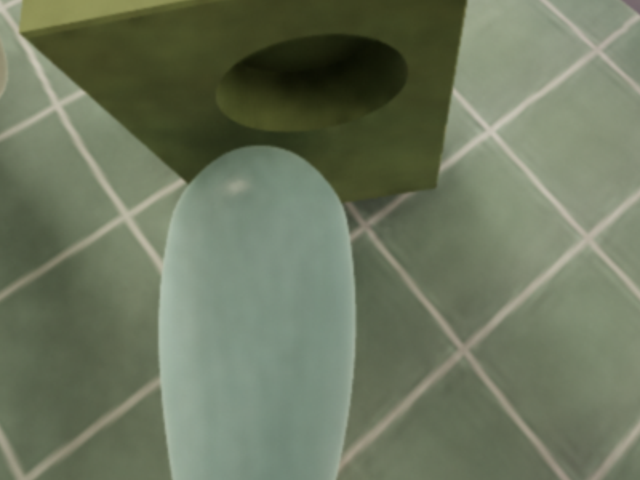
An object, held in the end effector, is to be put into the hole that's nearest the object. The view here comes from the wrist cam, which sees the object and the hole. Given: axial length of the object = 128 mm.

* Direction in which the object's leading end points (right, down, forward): [0.00, -0.94, 0.34]
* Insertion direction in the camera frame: [-0.11, -0.90, 0.42]
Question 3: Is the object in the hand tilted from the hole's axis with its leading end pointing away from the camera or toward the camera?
Toward
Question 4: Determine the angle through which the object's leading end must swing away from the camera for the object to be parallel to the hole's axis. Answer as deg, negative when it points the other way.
+5
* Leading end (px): [261, 149]
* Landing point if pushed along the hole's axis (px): [259, 132]
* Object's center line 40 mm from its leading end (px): [254, 399]
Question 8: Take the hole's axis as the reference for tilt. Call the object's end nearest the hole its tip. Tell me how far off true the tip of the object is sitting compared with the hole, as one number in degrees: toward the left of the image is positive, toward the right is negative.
-7°
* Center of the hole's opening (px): [310, 90]
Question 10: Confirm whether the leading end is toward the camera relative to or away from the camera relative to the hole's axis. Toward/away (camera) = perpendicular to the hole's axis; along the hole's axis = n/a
Away
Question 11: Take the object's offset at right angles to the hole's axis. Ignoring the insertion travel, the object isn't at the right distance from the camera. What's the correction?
Bring it closer to the camera.
